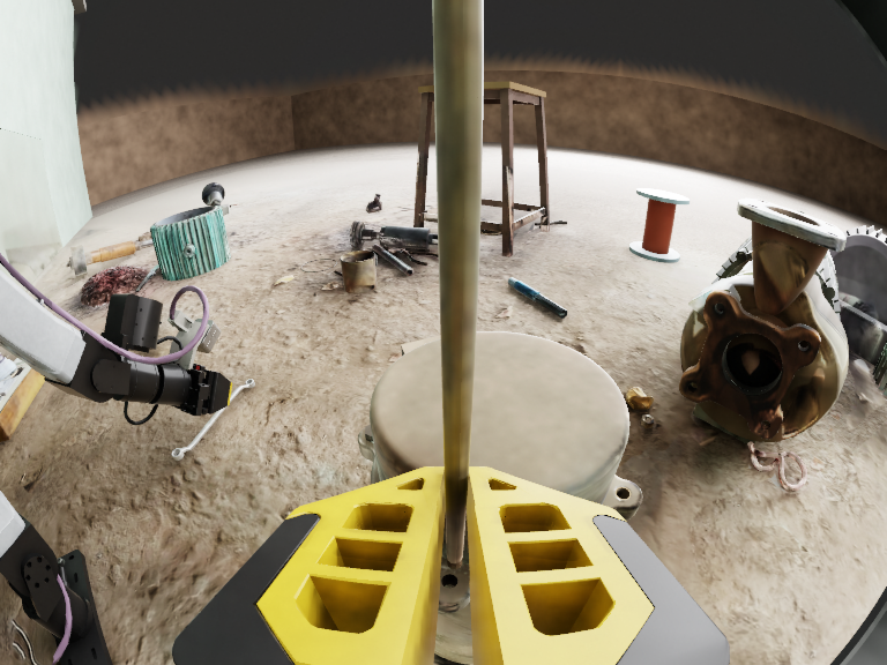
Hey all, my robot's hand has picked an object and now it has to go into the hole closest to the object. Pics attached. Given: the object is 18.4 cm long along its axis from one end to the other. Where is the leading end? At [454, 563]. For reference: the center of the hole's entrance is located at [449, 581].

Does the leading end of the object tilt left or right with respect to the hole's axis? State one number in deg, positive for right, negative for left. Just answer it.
0
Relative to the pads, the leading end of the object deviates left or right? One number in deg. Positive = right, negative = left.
0
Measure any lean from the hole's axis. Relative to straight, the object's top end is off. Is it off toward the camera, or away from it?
toward
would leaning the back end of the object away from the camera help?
yes
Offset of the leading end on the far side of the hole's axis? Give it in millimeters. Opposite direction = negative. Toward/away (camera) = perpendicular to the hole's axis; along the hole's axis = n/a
+3.6
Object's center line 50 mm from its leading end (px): [456, 501]
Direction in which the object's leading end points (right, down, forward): [0.02, 0.78, 0.62]
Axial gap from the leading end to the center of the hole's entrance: 8.2 mm
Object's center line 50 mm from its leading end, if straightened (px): [455, 478]
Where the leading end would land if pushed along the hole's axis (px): [454, 572]
